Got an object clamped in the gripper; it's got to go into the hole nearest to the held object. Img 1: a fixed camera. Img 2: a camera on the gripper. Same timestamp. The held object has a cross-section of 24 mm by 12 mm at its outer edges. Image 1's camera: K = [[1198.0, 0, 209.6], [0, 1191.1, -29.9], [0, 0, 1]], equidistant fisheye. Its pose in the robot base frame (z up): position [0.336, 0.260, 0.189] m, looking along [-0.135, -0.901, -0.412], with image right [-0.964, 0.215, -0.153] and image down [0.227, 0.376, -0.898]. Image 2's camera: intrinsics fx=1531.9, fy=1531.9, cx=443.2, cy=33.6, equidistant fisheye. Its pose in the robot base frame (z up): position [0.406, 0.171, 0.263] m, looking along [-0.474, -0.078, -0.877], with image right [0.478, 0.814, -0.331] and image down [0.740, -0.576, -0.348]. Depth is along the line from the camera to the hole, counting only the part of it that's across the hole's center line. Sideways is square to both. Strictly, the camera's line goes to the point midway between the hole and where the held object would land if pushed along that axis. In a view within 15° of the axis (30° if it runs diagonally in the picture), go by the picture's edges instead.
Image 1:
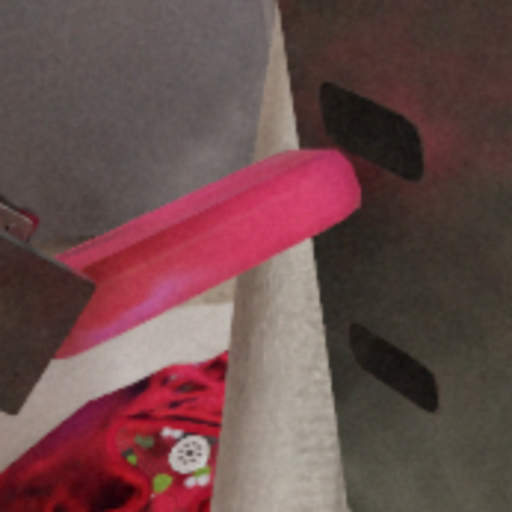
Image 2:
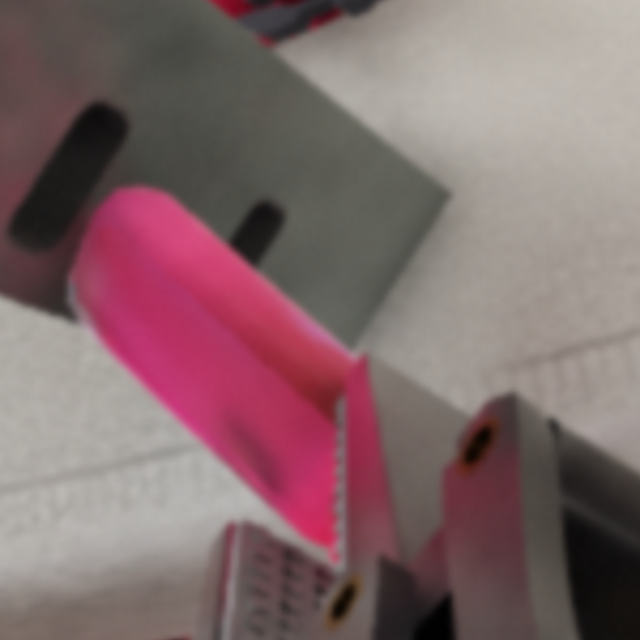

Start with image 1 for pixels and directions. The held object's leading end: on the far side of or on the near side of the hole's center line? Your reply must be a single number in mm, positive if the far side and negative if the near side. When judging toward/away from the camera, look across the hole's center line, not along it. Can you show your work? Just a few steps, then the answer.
Image 1: leading end at (332, 172), hole at (369, 131)
Image 2: leading end at (100, 237), hole at (69, 178)
Let g be the gap along the axis, d the offset away from image 1's camera, and s the offset downward in image 1
s ≈ 2.9 mm
In image 1 it looks 9.3 mm out along the axis: 0.84 g + 0.55 d = 9.3
In image 2 it looks 4.3 mm across the axis (down is positive): 0.68 d - 0.73 s = 4.3
Solving: g = 4.9 mm, d = 9.4 mm
Answer: +9.4
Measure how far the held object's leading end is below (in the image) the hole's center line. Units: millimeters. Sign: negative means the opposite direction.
+2.9
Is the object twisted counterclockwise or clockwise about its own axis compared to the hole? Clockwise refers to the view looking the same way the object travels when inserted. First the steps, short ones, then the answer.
Across its leading end, its midline runs from (322, 146) to (342, 199)
Matched to the hole, that would run from (330, 148) to (335, 196)
So it's rolled about 25° counterclockwise
Answer: counterclockwise
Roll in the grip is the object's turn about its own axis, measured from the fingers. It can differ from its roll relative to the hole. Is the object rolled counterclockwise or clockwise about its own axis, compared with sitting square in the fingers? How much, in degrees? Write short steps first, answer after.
Across its leading end, its midline runs from (322, 146) to (342, 199)
Square in the fingers, that would run from (326, 146) to (339, 198)
So it's rolled about 12° counterclockwise
Answer: 12 deg counterclockwise
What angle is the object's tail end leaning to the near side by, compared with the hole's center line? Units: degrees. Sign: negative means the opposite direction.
-3
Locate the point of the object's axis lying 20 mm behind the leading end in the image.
(238, 220)
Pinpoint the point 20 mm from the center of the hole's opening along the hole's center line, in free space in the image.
(280, 184)
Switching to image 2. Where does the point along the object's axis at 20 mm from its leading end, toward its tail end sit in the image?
(184, 315)
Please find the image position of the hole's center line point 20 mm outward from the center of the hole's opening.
(159, 246)
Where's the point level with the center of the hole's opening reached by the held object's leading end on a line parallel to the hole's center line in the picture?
(80, 221)
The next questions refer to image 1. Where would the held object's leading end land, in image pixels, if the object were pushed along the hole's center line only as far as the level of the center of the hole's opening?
(353, 160)
